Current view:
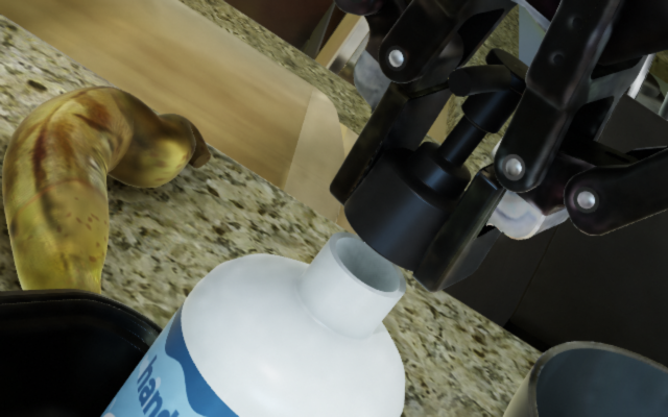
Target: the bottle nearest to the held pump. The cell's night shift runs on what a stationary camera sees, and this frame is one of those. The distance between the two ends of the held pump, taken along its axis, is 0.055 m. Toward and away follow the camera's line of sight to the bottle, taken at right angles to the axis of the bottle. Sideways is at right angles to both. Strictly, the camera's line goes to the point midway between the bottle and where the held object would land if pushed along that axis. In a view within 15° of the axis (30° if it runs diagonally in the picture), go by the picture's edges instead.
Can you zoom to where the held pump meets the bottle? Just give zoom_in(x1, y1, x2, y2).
zoom_in(300, 57, 660, 417)
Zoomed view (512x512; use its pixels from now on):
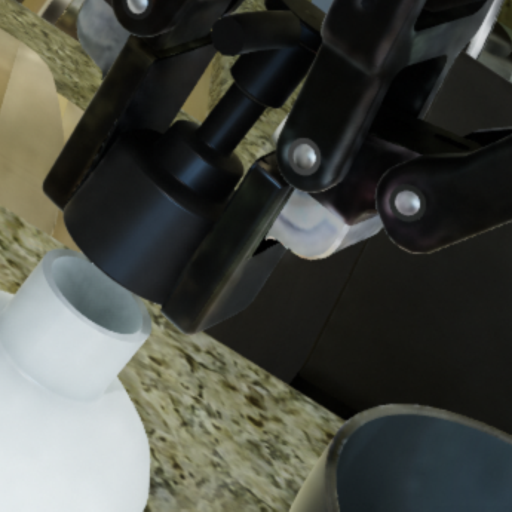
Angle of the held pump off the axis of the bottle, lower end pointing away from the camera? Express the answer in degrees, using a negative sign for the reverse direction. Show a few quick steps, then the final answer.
If it were straight, the held pump would be seen about 65° from end-on
It's seen about 69° from end-on
Its top leans 69 - 65 = 4° away from the camera, so its lower end points toward the camera
Answer: -4
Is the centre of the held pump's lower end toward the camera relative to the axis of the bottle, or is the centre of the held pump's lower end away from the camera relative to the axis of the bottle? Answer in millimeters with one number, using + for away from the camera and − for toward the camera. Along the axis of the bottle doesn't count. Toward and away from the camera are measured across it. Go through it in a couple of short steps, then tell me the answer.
Lower end at [125, 255], bottle at [97, 294]
Gap along the axis ≈ 10.9 mm
Pushed straight on, it lands at [92, 298]
Its miss has a component of 6.6 px toward the camera
Scale that way ≈ 2.5 px/mm
Offset = 6.6 / 2.5 = 2.6 mm
Answer: -2.6
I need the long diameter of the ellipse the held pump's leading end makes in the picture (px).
155 px
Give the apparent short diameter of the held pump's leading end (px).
56 px
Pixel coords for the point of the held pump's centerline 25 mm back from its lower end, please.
[207, 149]
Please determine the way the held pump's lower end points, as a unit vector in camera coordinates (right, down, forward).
[-0.56, 0.74, 0.37]
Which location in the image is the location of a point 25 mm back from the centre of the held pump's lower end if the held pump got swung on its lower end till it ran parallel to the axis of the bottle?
[205, 152]
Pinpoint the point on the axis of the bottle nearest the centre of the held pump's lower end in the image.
[130, 251]
